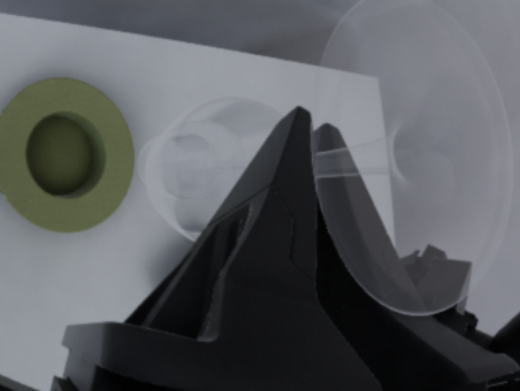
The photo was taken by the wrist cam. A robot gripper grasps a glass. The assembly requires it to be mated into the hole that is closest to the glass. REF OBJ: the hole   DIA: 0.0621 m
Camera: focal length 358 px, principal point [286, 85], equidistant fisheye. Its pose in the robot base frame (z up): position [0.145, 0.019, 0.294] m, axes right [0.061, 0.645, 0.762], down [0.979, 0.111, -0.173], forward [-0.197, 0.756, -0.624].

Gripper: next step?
Swing the glass's tail end 3° toward the bottom of the picture and 19° to the far side, pivoting on its leading end. Shift the glass 11.3 mm toward the top of the picture and 31.0 mm to the near side. Then guide it straight in.
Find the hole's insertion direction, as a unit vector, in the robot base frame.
[0.00, 0.00, -1.00]
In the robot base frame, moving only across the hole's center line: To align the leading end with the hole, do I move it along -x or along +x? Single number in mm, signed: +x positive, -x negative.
-11.8
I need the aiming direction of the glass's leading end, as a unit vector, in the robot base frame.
[0.06, 0.32, -0.95]
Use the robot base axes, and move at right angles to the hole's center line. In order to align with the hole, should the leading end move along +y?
No
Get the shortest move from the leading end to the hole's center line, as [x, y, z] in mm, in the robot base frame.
[-11.8, -30.7, 0.0]
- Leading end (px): [199, 176]
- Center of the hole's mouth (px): [67, 155]
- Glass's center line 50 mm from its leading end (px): [242, 172]
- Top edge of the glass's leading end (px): [197, 120]
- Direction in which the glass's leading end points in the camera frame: [-0.51, 0.25, 0.82]
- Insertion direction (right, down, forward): [-0.76, 0.17, 0.62]
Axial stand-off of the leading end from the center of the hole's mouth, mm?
Unclear when looking along the axis: roughly 109 to 137 mm. A look from the side would help.
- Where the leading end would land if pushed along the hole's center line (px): [105, 171]
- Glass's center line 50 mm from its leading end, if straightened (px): [279, 177]
